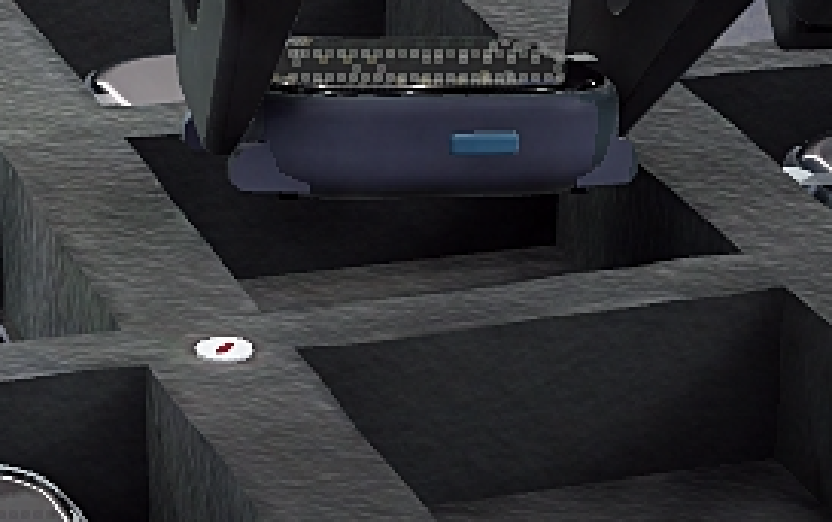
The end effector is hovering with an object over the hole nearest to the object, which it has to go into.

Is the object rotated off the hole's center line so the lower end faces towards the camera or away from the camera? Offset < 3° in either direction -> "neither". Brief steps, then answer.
If it were straight, the object would be seen about 69° from end-on
It's seen about 79° from end-on
Its top leans 79 - 69 = 10° away from the camera, so its lower end points towards the camera
Final answer: towards

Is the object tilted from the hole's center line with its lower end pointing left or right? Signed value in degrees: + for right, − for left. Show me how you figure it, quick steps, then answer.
Lower end at (404, 180)
10 mm back along its center line: (407, 96)
If it were straight, that would be at (405, 99)
The difference has a component of 1.5 px right
At about 8.6 px/mm, that's 1.5 / 8.6 = 0.2 mm
Its top leans asin(0.2 / 10) = 1° that way, so its lower end points left
Final answer: -1

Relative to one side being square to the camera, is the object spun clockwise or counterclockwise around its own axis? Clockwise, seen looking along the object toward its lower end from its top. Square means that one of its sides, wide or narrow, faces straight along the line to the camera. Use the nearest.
counterclockwise
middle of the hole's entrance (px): (421, 195)
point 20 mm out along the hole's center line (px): (425, 34)
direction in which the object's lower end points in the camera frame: [-0.02, 0.96, 0.27]
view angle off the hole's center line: 69°
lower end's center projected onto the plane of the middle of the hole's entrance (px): (403, 202)
